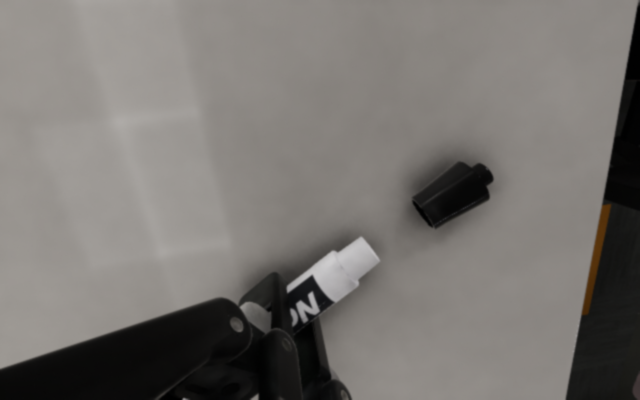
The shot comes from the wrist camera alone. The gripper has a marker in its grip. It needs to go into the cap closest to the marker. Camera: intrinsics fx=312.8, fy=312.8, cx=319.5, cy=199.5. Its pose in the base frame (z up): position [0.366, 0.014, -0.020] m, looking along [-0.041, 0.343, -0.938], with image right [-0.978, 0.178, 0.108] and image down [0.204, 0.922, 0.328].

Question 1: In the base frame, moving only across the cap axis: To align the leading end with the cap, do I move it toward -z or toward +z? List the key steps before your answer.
Move toward the bottom of the picture ≈ -0.2 mm, along [-0.35, 0.77, 0.53]
Move further from the camera ≈ 2.9 mm, along [-0.21, 0.48, -0.85]
z: -0.2 × 0.53 + 2.9 × -0.85 = -2.6 mm
Final answer: -z
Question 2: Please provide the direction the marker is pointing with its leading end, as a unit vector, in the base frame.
[-0.88, -0.47, -0.02]
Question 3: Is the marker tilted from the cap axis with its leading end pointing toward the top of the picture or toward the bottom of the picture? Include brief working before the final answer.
Leading end at (370, 248)
30 mm back along its center line: (311, 294)
If it were straight, that would be at (308, 290)
The difference has a component of 4.9 px toward the bottom of the picture
At about 2.56 px/mm, that's 4.9 / 2.56 = 1.9 mm
Its back end leans asin(1.9 / 30) = 4° that way, so its leading end points toward the top of the picture
Final answer: up
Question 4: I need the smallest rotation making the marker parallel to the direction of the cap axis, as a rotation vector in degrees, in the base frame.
[0, 1, -4]
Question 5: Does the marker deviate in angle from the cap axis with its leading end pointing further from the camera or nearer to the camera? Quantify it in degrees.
1° nearer
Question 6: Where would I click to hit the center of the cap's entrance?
(422, 213)
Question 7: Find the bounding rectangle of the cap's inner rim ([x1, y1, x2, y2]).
[412, 200, 433, 227]
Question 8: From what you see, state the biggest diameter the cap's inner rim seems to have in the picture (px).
34
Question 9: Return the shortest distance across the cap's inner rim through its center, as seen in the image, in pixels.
5
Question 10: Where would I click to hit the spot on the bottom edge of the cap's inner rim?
(432, 227)
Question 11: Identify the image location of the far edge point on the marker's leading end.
(371, 248)
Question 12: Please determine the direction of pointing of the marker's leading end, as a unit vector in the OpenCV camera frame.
[0.78, -0.62, -0.11]
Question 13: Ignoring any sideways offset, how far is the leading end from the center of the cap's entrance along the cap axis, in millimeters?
24.5 mm
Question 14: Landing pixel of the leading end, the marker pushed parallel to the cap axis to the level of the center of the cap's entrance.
(423, 213)
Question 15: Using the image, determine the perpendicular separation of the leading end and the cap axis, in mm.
2.9
